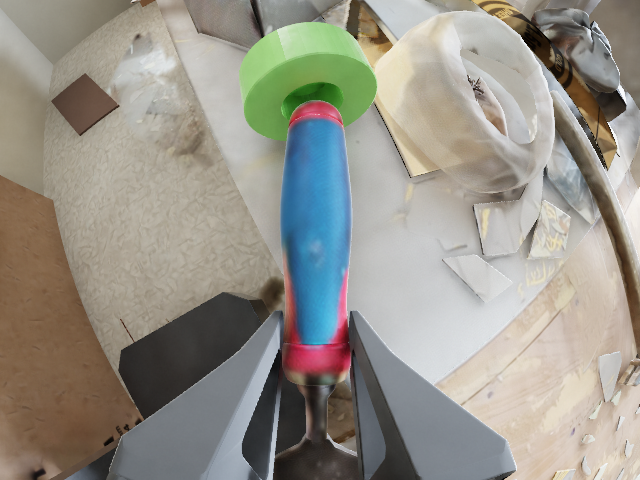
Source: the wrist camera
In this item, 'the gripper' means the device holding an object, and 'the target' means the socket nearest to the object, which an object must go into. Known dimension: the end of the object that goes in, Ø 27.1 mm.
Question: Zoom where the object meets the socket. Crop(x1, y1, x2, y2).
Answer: crop(190, 60, 450, 320)
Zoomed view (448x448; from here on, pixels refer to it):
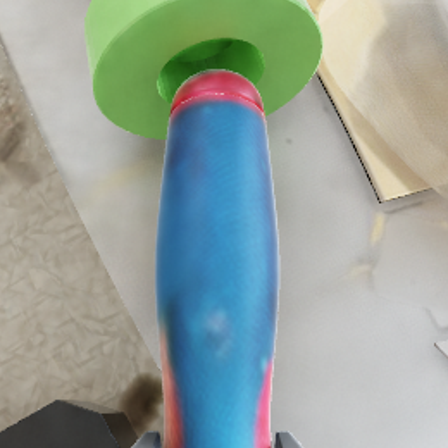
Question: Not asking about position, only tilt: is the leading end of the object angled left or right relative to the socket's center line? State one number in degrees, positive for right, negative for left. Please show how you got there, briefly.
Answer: Leading end at (217, 91)
50 mm back along its center line: (216, 251)
If it were straight, that would be at (266, 250)
The difference has a component of 46.9 px left
At about 4.12 px/mm, that's 46.9 / 4.12 = 11.4 mm
Its back end leans asin(11.4 / 50) = 13° that way, so its leading end points right
Answer: 13
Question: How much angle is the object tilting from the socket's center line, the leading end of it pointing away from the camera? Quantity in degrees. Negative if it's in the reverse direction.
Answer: 7
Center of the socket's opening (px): (211, 76)
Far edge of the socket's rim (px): (221, 105)
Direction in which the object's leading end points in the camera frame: [-0.01, -0.96, 0.27]
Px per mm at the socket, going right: 3.4
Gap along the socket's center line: 6.1 mm
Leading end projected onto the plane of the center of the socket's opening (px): (212, 76)
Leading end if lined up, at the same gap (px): (217, 91)
